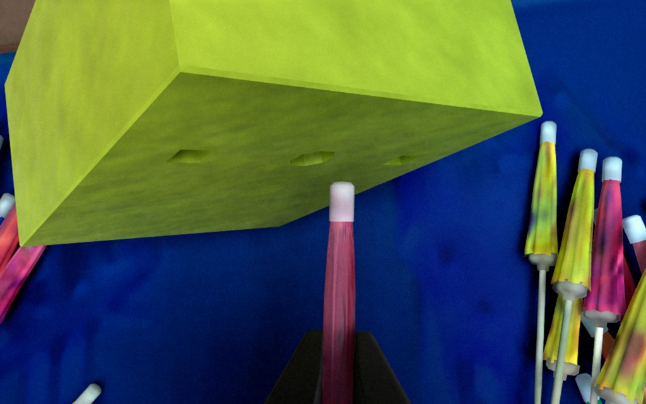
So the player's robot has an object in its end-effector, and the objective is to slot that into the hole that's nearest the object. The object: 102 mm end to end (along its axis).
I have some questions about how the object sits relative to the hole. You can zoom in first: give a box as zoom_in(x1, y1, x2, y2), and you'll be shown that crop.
zoom_in(180, 100, 430, 350)
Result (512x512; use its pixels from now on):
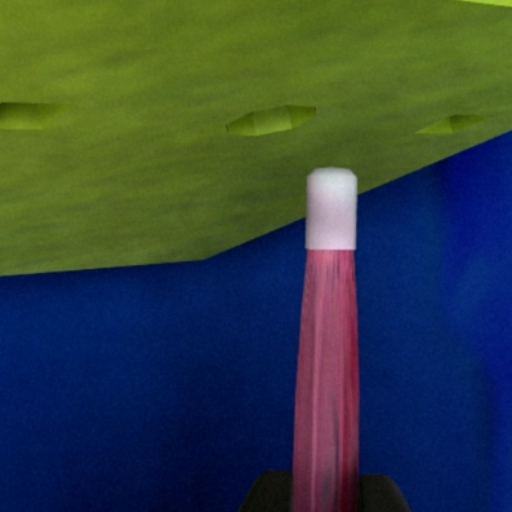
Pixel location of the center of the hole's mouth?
x=271, y=120
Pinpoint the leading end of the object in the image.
x=332, y=167
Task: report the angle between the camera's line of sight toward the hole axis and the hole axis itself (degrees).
74.8
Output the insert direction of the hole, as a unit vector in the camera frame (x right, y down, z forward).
[-0.19, -0.96, 0.18]
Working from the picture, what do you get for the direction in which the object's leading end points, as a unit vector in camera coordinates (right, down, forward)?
[0.02, -1.00, 0.01]
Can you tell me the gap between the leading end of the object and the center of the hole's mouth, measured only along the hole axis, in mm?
5.4
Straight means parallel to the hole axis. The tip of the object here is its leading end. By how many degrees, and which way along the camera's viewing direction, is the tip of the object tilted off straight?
9.7° toward the camera
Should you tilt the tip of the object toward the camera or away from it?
away
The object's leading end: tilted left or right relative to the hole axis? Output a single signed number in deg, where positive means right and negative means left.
12.9
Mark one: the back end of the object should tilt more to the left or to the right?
right
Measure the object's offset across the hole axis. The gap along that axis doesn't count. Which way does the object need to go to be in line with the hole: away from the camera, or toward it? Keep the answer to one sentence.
It needs to go toward the camera.
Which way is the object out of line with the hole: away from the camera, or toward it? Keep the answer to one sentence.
It is out of line away from the camera.
